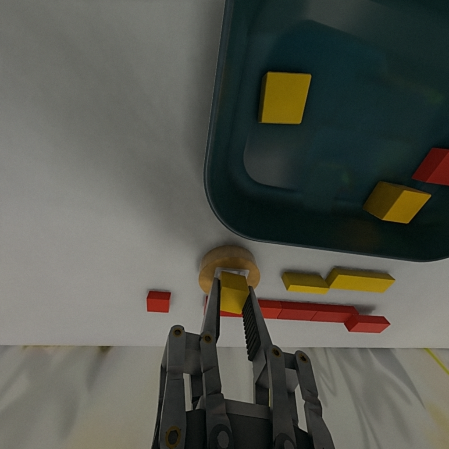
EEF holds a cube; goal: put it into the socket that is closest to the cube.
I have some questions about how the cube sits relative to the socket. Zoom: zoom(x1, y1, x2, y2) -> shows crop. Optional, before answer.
zoom(170, 220, 270, 320)
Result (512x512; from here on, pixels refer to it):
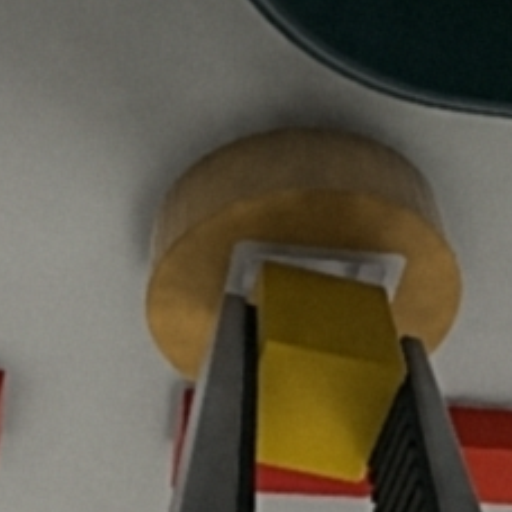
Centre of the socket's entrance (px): (305,310)
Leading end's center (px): (306,324)
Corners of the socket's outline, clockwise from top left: (249,253), (388,266), (355,361), (226,351)
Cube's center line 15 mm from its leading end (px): (310,372)
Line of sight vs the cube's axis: 39 degrees
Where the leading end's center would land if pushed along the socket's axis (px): (304,303)

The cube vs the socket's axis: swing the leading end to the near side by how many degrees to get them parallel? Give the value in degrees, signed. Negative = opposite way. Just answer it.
12

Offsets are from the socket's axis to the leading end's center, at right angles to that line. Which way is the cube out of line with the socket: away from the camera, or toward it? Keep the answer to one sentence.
It is out of line toward the camera.

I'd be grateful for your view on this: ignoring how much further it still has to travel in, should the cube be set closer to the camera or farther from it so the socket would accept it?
farther

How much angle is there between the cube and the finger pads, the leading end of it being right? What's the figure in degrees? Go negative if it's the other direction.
-2

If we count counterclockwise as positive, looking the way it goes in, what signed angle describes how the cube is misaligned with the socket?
-6°

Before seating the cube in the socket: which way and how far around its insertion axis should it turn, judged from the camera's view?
counterclockwise 6°

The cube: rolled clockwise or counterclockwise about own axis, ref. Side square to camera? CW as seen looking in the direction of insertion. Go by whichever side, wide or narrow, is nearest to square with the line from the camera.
Clockwise
